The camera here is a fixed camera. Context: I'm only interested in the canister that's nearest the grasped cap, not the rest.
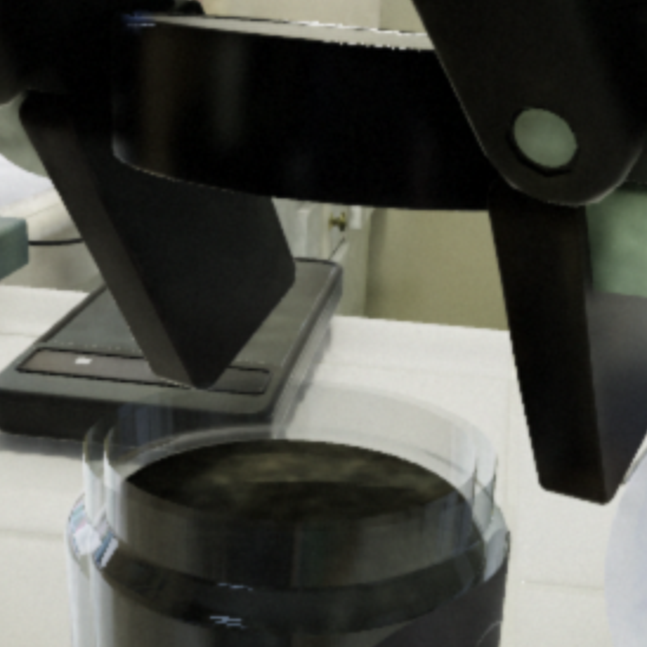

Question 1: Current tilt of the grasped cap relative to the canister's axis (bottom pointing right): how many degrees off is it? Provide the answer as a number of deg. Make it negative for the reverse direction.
-1
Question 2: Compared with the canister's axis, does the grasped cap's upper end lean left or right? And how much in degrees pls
right, 1°
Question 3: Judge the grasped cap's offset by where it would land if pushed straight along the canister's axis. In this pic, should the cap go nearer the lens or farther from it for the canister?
Nearer
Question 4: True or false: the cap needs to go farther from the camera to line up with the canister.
False
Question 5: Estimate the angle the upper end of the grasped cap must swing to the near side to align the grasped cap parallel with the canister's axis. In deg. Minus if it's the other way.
1
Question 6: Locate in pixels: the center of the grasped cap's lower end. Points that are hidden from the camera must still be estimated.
(360, 167)
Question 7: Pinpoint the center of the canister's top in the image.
(293, 494)
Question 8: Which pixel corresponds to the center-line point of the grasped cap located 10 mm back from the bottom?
(367, 54)
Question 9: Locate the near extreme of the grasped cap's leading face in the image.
(365, 208)
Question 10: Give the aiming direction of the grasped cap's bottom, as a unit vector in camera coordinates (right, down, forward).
[-0.09, 0.92, 0.38]
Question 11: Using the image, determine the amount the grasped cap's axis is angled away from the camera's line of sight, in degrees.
82°
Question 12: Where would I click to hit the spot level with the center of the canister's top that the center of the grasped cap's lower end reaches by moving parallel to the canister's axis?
(345, 470)
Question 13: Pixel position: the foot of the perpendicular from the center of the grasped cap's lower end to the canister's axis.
(302, 174)
